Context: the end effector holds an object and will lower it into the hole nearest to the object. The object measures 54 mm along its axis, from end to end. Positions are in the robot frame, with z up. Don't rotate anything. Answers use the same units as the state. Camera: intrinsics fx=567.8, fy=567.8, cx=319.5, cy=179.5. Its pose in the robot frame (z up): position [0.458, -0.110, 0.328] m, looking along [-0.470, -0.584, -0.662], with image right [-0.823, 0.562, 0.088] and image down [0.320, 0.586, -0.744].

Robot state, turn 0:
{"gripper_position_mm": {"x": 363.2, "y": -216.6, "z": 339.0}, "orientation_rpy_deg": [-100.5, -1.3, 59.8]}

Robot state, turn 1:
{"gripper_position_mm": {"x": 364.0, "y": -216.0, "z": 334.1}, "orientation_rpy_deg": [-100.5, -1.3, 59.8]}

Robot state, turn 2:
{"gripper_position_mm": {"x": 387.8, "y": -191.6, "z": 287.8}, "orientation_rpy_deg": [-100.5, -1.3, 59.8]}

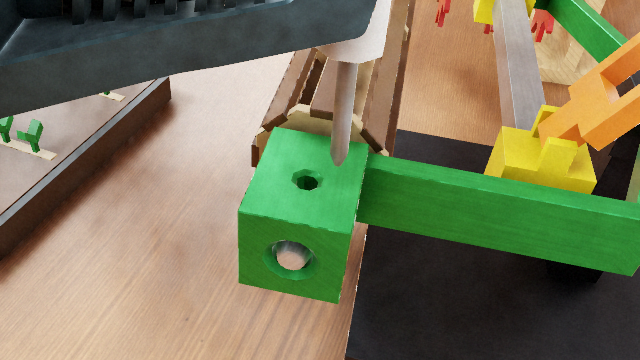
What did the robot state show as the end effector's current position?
{"x": 387.8, "y": -191.6, "z": 287.8}
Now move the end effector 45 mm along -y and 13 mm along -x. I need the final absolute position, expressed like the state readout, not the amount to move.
{"x": 374.8, "y": -236.6, "z": 287.8}
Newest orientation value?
[-100.5, -1.3, 59.8]
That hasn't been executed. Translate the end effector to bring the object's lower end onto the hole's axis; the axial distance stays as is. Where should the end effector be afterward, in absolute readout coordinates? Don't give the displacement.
{"x": 391.2, "y": -198.7, "z": 287.8}
